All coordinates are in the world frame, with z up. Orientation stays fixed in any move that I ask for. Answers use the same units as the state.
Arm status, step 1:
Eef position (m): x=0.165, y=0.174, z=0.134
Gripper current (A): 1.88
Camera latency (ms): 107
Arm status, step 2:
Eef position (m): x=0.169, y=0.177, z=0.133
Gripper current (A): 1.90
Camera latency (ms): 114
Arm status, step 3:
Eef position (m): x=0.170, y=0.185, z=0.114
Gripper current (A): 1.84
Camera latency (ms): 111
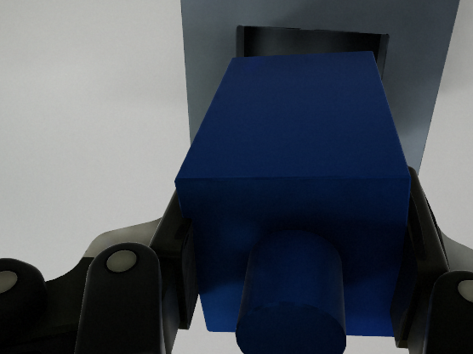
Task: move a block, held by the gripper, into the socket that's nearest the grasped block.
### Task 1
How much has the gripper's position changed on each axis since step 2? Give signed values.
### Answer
x=0.001, y=0.008, z=-0.019

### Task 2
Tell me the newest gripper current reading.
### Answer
1.84 A

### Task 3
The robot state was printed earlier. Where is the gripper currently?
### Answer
x=0.170, y=0.185, z=0.114

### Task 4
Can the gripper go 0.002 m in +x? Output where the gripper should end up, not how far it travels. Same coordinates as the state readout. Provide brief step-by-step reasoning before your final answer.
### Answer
Now at x=0.170, y=0.185, z=0.114
Move by x=0.002, y=0.000, z=0.000
x: 0.170 + 0.002 = 0.172
y: 0.185 + 0.000 = 0.185
z: 0.114 + 0.000 = 0.114
Answer: x=0.172, y=0.185, z=0.114
